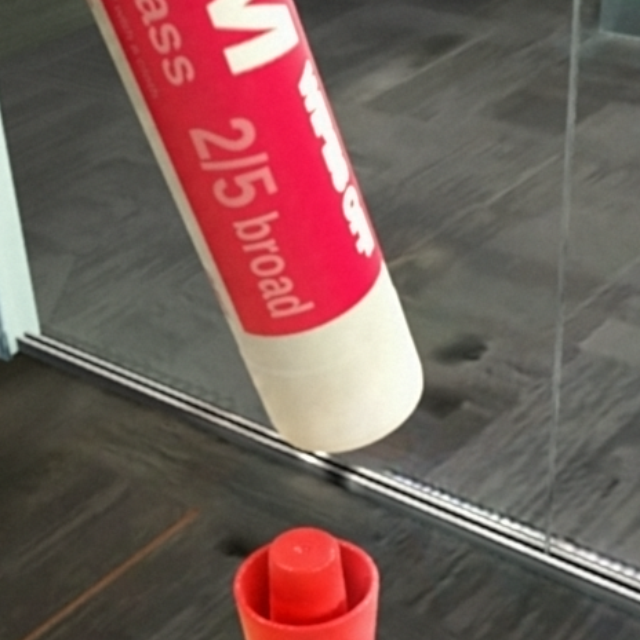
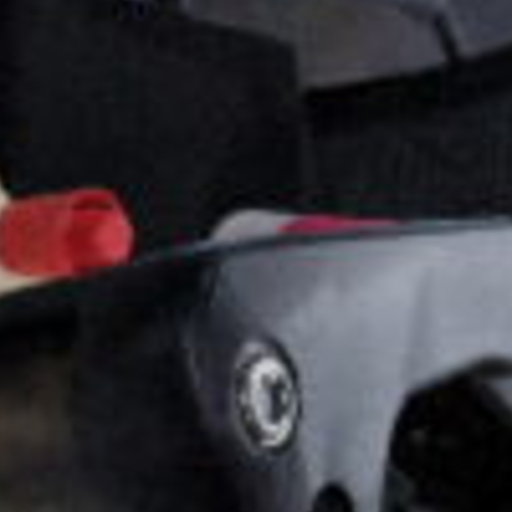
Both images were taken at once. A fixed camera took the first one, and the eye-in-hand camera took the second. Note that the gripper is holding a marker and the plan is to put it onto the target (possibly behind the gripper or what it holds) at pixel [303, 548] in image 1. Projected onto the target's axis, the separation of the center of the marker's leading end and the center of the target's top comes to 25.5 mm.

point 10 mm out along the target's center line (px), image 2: (156, 233)
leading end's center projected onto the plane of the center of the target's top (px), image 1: (355, 569)
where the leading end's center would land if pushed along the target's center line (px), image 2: (137, 264)
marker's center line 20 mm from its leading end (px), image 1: (294, 263)
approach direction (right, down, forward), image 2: [-0.86, 0.00, 0.52]

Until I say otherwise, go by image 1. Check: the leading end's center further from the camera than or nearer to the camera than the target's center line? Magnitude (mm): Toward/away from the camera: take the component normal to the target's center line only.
4.9 mm nearer

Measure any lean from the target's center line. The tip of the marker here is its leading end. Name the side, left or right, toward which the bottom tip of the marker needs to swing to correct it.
left

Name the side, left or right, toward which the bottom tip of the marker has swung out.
right
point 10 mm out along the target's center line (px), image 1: (298, 486)
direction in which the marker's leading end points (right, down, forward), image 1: [0.32, 0.70, 0.63]
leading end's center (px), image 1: (348, 399)

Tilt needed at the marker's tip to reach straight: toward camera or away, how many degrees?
Toward, 7°
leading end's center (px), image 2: (243, 261)
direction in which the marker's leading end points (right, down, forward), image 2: [-0.68, -0.10, 0.72]
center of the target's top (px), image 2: (116, 235)

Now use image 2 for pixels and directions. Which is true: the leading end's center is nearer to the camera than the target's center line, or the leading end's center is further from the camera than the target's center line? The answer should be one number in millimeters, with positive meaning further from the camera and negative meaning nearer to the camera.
5.7

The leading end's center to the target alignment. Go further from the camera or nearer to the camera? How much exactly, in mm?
5.7 mm nearer
